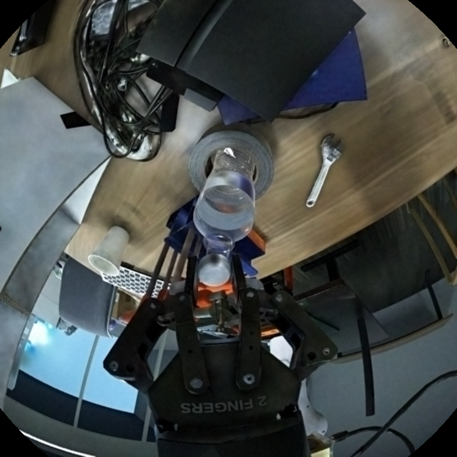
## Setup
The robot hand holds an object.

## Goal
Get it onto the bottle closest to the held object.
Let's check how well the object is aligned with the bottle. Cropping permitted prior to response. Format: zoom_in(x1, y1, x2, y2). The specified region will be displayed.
zoom_in(180, 210, 280, 310)
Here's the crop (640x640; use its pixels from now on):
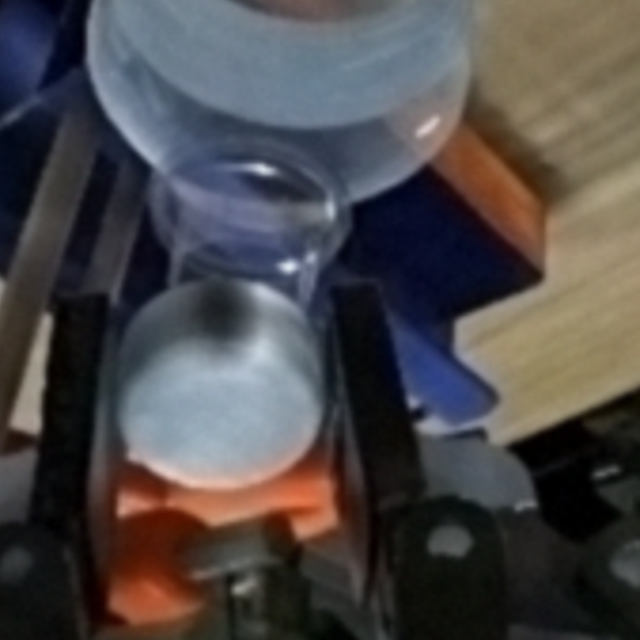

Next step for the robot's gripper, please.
Tilt the object's back end 8 degrees left and 16 degrees to the far side, pivoting on its leading end. Move the object 3.3 mm to the far side. Then slide it straight on.
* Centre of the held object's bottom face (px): [219, 359]
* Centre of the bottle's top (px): [241, 282]
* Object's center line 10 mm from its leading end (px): [221, 411]
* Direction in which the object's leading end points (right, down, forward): [-0.09, -0.51, 0.86]
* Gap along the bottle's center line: 15.5 mm
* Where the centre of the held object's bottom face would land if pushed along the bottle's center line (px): [234, 266]
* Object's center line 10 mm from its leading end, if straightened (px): [208, 423]
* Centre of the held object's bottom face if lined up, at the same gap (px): [226, 373]
